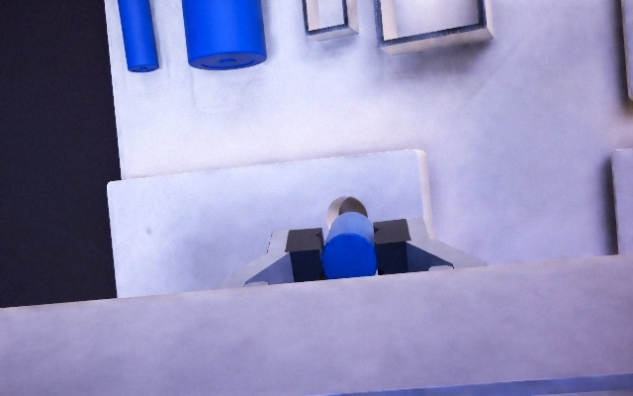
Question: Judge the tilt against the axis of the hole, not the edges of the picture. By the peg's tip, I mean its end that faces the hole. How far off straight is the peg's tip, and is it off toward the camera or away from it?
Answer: 17.2°, away from the camera

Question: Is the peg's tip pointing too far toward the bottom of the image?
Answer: No

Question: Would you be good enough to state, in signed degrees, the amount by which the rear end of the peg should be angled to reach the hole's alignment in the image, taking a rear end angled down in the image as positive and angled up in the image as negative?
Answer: -7.5°

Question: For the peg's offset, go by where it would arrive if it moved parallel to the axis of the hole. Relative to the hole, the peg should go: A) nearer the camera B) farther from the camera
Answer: B

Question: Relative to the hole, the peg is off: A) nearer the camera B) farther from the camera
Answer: A

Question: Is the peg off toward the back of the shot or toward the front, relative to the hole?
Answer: Toward the front

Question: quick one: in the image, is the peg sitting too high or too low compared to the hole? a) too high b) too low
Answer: b

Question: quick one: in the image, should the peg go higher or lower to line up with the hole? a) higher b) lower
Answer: a

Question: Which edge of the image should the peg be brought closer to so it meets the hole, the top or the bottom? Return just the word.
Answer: top
